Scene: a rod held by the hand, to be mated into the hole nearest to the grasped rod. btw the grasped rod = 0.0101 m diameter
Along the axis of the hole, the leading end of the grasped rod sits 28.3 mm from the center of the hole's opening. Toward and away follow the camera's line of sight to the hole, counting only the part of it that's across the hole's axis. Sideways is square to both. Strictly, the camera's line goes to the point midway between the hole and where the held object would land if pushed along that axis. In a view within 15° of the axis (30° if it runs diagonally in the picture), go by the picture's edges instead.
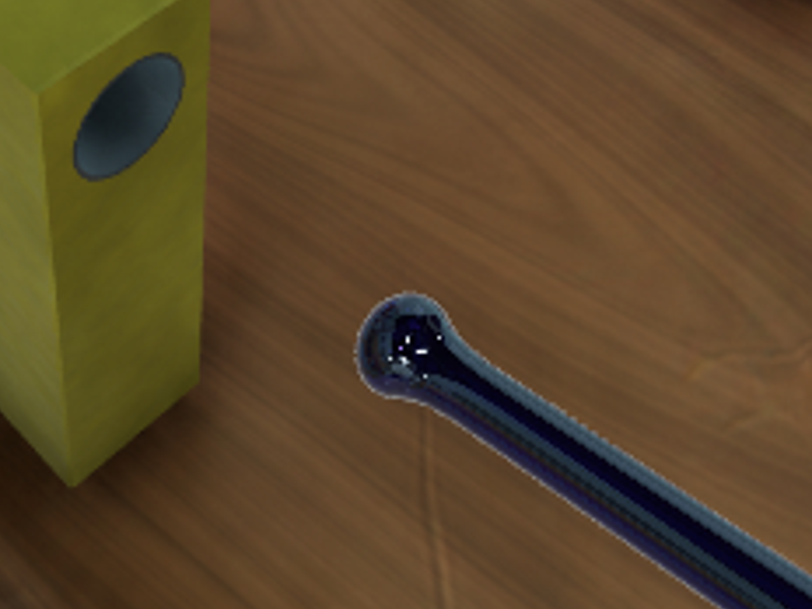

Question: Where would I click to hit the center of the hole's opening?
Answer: [129, 117]
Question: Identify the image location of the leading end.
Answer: [368, 321]
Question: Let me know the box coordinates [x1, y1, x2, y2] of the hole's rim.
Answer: [77, 57, 180, 176]
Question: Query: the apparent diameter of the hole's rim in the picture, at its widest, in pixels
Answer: 141
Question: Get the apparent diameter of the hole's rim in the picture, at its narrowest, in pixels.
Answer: 68
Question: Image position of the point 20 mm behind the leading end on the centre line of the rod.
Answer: [572, 460]
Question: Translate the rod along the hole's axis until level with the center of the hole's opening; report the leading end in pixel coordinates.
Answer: [155, 147]
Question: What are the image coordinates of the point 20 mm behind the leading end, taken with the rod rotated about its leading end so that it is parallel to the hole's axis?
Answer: [560, 478]
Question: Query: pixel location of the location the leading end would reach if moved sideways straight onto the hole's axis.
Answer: [350, 296]
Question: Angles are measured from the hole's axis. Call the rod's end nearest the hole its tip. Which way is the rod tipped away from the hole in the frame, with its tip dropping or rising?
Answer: dropping
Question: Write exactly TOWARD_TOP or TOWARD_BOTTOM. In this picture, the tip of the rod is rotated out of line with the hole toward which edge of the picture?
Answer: TOWARD_BOTTOM
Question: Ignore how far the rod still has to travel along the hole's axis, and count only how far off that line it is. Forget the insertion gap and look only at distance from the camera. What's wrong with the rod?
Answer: Too far from the camera.
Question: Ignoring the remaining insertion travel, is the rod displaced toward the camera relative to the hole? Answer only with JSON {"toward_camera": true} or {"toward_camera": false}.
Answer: {"toward_camera": false}
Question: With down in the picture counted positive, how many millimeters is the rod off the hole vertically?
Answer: 0.7 mm
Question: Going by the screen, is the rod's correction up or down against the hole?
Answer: The correction is up on the screen.
